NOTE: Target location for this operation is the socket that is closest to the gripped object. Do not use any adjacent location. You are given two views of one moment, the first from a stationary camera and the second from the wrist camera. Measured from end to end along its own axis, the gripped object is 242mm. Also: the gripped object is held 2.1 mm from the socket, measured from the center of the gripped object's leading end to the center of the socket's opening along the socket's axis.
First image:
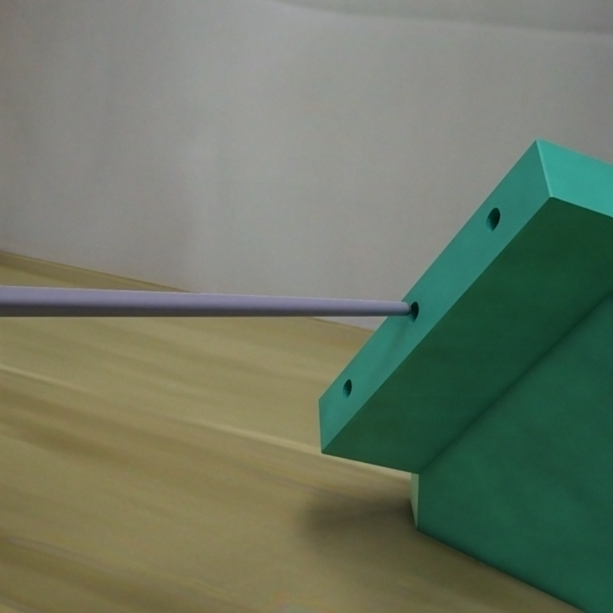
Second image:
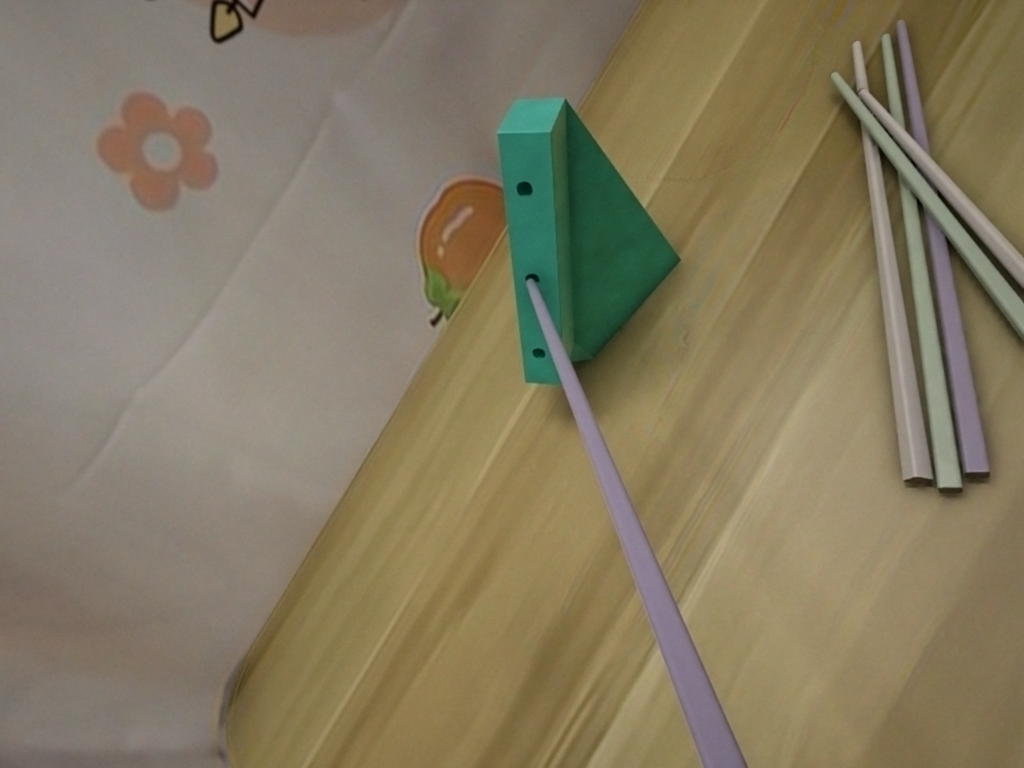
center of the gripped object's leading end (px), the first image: (406, 309)
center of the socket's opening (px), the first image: (413, 312)
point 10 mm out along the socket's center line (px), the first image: (382, 304)
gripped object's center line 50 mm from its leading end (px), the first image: (268, 306)
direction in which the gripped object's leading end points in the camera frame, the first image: [0.78, 0.01, 0.63]
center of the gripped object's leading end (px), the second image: (530, 282)
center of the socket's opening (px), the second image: (532, 280)
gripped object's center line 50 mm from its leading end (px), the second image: (552, 338)
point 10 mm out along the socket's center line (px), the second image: (528, 292)
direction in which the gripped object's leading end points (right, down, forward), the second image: [-0.14, -0.56, 0.82]
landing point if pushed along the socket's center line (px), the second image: (531, 279)
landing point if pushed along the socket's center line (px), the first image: (413, 310)
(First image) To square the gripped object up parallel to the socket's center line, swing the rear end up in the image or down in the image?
up
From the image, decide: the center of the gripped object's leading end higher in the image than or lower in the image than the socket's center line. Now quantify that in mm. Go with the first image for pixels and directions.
higher, 0.5 mm
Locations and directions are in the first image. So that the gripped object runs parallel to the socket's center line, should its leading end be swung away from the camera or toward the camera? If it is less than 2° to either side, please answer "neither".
toward
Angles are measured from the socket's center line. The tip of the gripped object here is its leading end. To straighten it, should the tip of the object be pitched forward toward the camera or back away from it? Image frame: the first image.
The tip should be pitched forward toward the camera.
